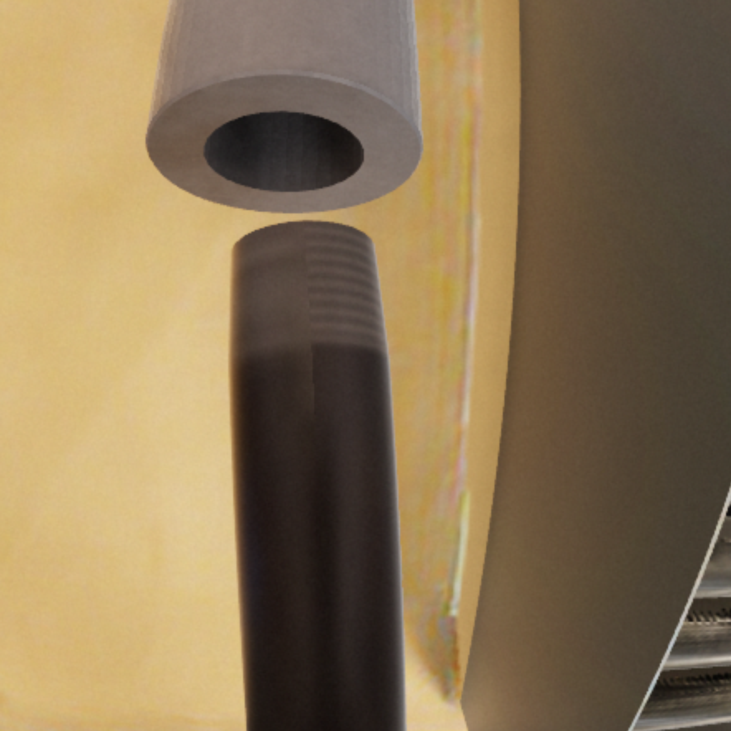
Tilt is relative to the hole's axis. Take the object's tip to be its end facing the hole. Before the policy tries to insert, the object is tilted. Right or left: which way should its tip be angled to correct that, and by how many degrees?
Right, 4 degrees

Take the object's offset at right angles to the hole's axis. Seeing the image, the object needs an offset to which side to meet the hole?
The left

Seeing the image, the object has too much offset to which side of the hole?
The right

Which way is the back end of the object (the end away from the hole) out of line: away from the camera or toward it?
Toward it

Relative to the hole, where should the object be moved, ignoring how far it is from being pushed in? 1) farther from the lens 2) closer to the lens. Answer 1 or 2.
1
